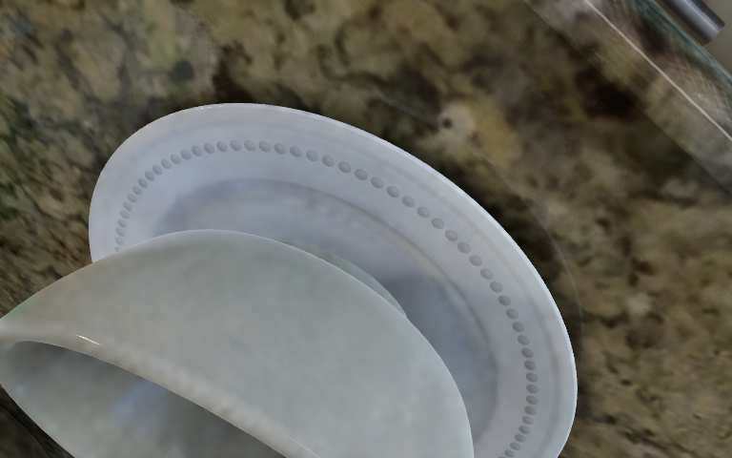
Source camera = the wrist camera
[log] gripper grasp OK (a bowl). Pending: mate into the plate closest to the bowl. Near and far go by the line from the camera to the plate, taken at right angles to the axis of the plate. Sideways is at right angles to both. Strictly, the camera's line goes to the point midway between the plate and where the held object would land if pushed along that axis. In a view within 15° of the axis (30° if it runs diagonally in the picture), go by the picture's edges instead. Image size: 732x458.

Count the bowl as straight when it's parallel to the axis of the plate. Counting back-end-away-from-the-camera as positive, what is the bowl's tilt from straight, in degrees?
10 degrees

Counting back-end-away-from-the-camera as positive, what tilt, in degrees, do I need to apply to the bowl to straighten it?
-10 degrees

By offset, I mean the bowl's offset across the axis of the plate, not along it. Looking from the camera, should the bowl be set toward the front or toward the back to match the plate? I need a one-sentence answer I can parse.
It should be set toward the back.

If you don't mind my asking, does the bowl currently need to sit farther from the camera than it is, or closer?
farther

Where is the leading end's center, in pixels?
(324, 311)

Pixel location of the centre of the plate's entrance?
(314, 348)

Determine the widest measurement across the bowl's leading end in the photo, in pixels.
195

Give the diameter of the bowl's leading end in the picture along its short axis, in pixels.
101

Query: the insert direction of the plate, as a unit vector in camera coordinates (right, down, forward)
[0.37, -0.54, 0.75]

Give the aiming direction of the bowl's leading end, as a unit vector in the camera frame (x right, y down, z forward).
[0.41, -0.66, 0.63]

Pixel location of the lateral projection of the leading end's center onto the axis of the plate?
(301, 370)

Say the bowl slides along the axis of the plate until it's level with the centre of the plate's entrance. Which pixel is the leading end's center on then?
(339, 289)

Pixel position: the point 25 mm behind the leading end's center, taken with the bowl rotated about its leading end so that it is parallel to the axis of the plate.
(287, 368)
